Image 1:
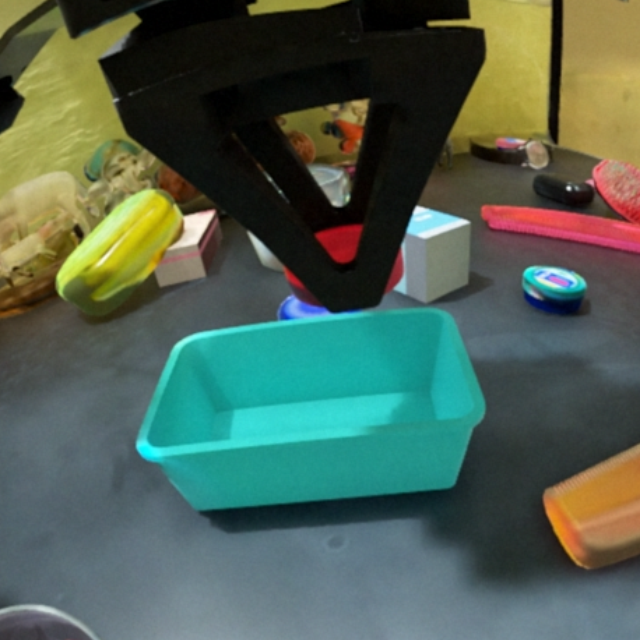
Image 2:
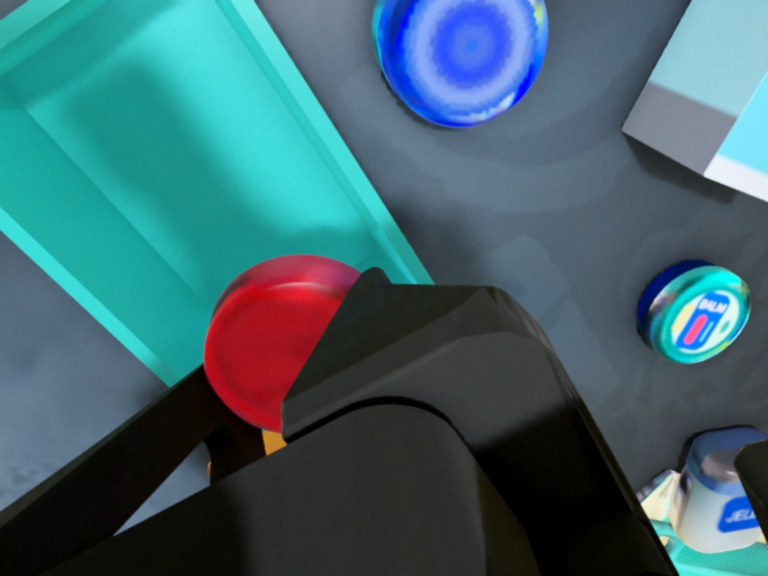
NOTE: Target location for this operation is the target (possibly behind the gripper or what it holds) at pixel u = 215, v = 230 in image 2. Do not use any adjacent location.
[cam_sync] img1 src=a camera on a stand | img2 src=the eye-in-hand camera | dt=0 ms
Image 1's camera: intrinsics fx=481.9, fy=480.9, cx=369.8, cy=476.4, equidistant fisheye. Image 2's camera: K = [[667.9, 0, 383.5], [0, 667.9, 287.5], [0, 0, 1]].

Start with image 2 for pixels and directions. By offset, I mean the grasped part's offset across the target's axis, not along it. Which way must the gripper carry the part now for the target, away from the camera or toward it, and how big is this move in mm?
Toward the camera, 11.1 mm.

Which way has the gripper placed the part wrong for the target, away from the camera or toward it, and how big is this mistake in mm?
Away from the camera, 11.1 mm.

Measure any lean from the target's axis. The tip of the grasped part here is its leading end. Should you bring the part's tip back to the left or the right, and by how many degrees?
The left, 7.2°
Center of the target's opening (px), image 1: [305, 369]
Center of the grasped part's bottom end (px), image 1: [347, 276]
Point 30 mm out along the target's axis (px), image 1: [290, 289]
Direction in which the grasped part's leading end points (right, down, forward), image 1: [0.14, 0.56, 0.81]
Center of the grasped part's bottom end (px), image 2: [302, 334]
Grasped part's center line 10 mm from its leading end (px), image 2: [302, 364]
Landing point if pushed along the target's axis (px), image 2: [287, 266]
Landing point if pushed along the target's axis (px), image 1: [355, 351]
